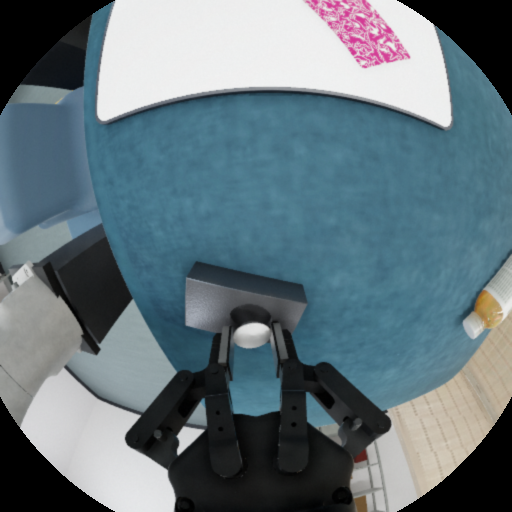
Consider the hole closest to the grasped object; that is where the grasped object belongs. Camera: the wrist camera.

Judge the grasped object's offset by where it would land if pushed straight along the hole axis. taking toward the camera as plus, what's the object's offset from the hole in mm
-5.1 mm
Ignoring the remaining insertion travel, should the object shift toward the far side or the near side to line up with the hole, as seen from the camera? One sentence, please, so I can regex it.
It should shift toward the near side.
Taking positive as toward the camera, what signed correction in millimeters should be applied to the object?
+5.1 mm
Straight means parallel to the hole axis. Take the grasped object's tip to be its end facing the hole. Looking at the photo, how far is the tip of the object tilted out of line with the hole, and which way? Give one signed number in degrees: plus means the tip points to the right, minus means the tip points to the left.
-11°
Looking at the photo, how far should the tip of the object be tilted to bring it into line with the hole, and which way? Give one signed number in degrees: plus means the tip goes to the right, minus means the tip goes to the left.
11°
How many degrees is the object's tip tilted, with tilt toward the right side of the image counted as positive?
-11°
